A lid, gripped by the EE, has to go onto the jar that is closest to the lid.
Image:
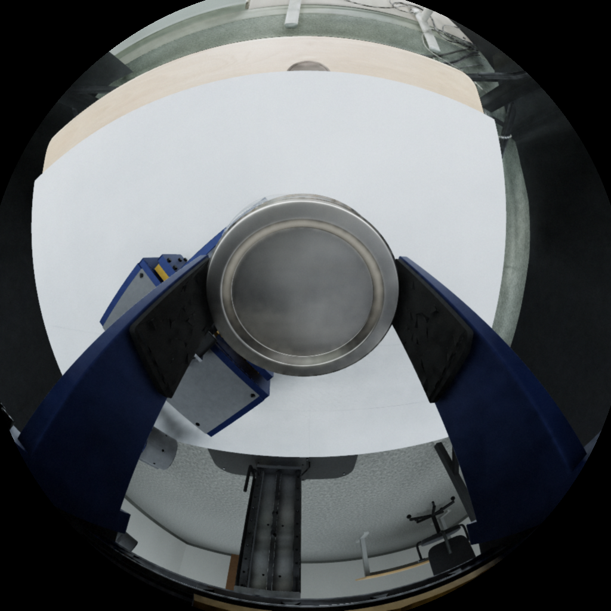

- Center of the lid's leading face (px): (303, 282)
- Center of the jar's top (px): (276, 261)
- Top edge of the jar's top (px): (276, 196)
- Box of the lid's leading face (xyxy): [220, 194, 387, 350]
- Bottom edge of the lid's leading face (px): (303, 350)
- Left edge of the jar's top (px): (215, 264)
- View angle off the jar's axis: 9.1°
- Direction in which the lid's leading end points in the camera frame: [0.01, -0.47, 0.88]
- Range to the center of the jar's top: 10.4 cm
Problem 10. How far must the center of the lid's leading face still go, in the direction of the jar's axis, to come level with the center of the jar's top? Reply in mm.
Hard to tell from nearly end-on: about 3 to 15 mm. A look from the side would help.
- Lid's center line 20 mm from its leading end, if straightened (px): (302, 293)
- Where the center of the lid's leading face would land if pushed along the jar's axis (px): (303, 278)
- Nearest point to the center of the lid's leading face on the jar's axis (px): (273, 264)
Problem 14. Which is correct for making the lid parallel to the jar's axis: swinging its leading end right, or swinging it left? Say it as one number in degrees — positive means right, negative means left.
-0.8
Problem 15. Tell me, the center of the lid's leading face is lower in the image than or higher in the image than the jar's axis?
Lower
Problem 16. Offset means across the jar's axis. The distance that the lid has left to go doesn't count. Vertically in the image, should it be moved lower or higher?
Higher
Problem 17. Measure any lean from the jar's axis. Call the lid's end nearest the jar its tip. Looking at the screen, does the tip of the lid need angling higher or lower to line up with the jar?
Lower
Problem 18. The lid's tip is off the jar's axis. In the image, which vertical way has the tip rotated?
Up
